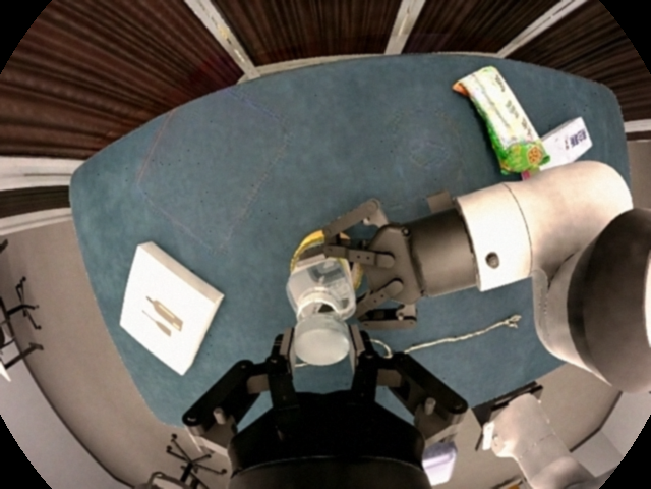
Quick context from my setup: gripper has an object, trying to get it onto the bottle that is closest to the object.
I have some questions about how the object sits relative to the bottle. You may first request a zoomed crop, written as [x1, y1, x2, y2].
[270, 270, 380, 380]
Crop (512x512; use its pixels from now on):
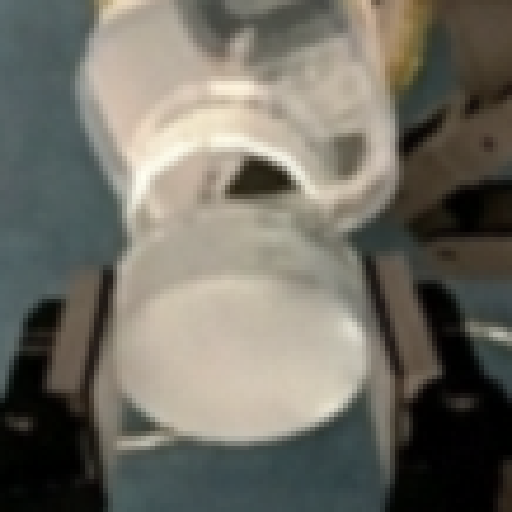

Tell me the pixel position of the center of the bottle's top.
[225, 229]

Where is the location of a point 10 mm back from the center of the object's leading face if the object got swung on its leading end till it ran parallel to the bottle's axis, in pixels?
[236, 320]

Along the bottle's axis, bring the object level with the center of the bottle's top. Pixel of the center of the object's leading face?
[242, 258]

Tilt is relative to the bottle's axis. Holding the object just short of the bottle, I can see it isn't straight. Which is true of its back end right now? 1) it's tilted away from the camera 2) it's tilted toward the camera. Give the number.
1

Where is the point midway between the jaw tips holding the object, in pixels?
[241, 328]

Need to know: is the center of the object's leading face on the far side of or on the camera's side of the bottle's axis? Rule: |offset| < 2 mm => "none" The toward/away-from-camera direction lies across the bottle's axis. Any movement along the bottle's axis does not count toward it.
Far side

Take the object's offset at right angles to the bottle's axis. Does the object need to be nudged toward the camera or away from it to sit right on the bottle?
Toward it

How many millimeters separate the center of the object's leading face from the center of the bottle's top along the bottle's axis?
9.6 mm

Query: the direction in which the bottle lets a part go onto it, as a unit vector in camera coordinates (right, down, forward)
[0.04, -0.20, 0.98]

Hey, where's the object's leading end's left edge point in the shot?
[117, 281]

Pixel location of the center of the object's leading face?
[239, 287]

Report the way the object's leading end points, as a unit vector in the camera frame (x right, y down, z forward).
[-0.05, -0.44, 0.90]

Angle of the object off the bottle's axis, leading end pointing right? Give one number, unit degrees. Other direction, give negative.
-6.5
